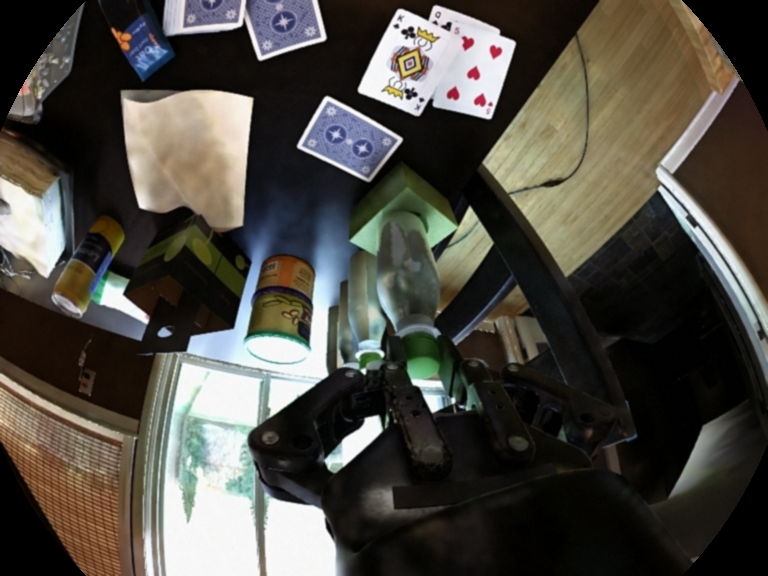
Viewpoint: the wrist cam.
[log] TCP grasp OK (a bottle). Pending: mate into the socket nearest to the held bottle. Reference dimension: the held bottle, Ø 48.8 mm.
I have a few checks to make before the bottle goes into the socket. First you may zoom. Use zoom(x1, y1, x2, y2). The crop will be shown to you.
zoom(260, 90, 530, 360)
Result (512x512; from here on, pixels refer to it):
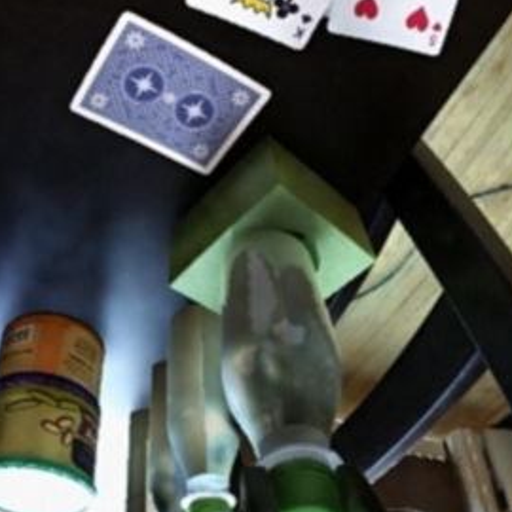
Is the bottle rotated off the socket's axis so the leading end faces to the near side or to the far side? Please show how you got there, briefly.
If it were straight, the bottle would be seen about 42° from end-on
It's seen about 28° from end-on
Its back end leans 42 - 28 = 14° to the near side, so its leading end points to the far side
Final answer: Far side
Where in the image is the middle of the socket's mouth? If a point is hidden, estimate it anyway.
[274, 265]
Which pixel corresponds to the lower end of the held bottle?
[267, 271]
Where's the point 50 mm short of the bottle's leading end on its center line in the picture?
[275, 322]
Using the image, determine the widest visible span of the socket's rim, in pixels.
92 px
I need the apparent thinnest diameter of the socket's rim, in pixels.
68 px
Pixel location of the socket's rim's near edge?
[268, 229]
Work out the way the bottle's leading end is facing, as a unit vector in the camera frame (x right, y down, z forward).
[-0.02, -0.62, 0.78]
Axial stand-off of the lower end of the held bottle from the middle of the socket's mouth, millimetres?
7.5 mm
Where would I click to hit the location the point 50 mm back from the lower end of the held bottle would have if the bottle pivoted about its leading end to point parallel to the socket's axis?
[278, 342]
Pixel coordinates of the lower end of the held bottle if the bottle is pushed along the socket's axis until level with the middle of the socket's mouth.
[265, 262]
